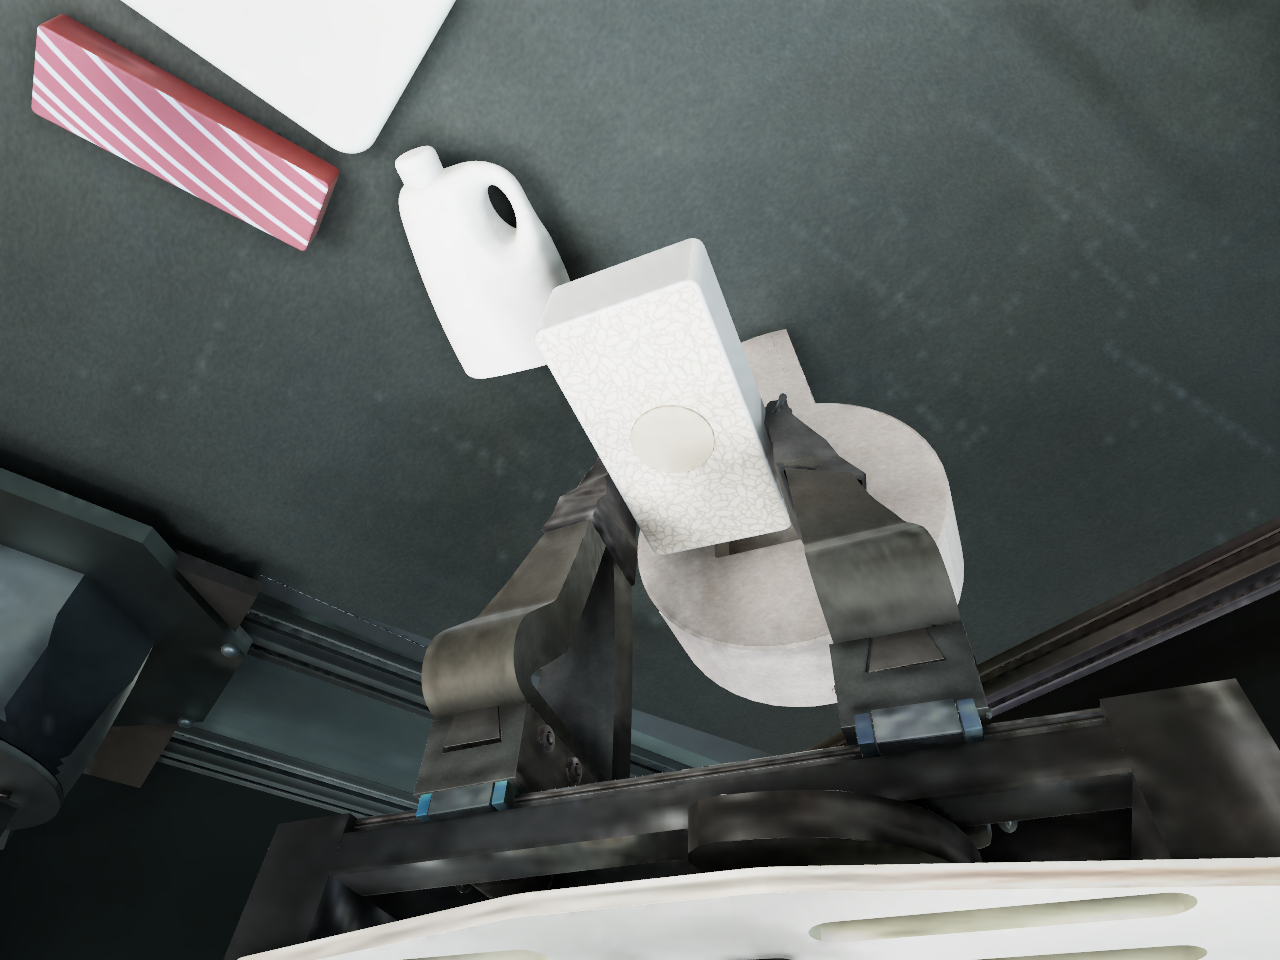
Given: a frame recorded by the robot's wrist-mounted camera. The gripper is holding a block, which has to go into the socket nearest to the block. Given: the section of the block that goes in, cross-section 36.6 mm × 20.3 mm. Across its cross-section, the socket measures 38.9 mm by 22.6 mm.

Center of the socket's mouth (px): [781, 510]
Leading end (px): [723, 516]
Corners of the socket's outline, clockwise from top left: [713, 497], [847, 464], [860, 525], [714, 558]
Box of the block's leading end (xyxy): [656, 475, 793, 557]
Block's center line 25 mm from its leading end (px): [691, 444]
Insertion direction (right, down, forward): [0.39, 0.66, 0.64]
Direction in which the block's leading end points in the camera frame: [0.38, 0.72, 0.58]
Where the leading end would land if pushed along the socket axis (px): [737, 543]
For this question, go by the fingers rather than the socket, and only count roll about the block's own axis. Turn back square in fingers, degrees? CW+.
-2.4°
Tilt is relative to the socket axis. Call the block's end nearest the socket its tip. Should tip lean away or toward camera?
away
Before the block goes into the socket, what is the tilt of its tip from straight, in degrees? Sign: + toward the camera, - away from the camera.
+4.7°
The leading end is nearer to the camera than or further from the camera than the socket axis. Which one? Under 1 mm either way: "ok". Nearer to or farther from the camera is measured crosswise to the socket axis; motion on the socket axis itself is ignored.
Nearer
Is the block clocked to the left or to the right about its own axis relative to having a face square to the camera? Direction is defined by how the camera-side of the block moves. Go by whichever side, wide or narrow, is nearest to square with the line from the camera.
Left
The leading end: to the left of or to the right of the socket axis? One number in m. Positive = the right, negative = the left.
-0.0145
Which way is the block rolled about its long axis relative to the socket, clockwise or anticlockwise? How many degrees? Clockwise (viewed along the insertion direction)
1.4° clockwise
